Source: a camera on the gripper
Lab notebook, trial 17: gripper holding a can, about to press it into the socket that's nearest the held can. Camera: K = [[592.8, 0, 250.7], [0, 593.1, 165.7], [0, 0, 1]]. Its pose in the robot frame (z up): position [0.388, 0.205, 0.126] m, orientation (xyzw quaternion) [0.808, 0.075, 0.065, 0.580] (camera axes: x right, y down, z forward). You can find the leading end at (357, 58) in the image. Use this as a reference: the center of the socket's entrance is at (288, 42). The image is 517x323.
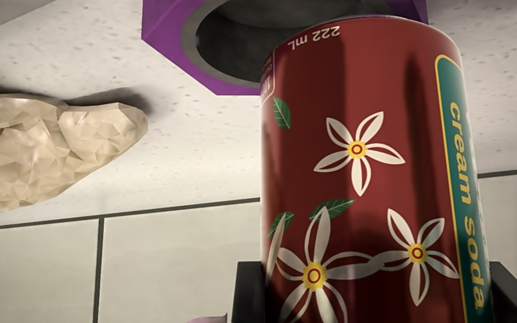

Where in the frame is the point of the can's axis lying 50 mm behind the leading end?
(367, 222)
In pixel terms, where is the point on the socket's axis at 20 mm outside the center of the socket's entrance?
(290, 99)
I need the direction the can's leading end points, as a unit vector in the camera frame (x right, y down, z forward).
[0.00, -0.94, 0.35]
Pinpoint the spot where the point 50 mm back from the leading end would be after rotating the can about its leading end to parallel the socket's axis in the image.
(370, 224)
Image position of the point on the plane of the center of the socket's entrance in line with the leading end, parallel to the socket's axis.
(354, 23)
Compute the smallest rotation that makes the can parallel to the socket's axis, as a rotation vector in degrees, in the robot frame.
[1, 2, 0]
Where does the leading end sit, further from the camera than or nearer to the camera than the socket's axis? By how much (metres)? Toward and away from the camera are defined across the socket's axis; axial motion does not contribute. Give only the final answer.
nearer, 0.0078 m
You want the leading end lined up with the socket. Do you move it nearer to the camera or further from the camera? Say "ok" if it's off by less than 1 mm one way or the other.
further
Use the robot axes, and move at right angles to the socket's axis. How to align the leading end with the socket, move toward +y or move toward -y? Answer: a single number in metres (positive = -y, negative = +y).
0.0142
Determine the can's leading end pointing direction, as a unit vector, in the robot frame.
[0.03, -0.02, -1.00]
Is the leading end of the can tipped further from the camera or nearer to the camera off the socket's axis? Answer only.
further
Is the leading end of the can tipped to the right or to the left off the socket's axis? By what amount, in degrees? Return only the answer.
right, 1°
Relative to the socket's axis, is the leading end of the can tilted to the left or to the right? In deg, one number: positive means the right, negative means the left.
1
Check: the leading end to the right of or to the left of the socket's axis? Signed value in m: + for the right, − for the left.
0.0206
